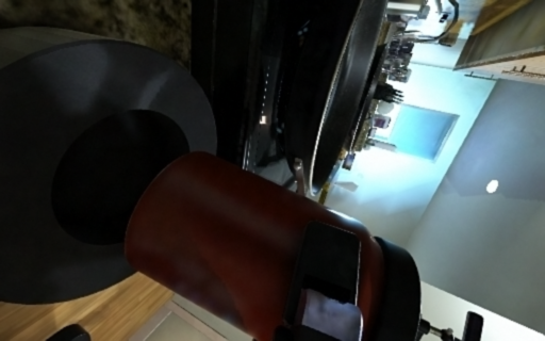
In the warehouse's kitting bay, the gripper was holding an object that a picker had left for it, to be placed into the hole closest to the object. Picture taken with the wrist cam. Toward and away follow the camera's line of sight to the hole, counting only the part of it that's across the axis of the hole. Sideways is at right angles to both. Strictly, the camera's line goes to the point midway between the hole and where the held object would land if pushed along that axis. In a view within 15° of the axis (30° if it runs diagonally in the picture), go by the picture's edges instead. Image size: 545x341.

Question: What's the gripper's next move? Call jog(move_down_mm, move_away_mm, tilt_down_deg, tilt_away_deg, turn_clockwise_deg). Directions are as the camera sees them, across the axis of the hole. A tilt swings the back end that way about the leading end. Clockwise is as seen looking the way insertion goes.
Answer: jog(-4.3, -19.4, 0, -11, 0)

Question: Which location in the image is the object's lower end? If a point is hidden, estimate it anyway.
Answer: (174, 205)

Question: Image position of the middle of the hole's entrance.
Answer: (139, 178)

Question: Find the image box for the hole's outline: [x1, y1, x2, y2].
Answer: [51, 109, 190, 244]

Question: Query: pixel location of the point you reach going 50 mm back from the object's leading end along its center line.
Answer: (251, 244)

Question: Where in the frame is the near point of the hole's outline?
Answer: (71, 143)

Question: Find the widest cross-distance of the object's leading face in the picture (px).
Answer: 130 px

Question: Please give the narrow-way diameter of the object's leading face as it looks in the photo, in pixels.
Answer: 57 px

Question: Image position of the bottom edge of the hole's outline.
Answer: (93, 244)

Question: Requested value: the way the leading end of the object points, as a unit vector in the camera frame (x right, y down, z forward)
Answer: [-0.90, -0.40, 0.15]

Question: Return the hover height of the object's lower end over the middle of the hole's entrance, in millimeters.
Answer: 13.3 mm

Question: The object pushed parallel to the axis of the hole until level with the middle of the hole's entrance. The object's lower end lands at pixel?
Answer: (158, 197)
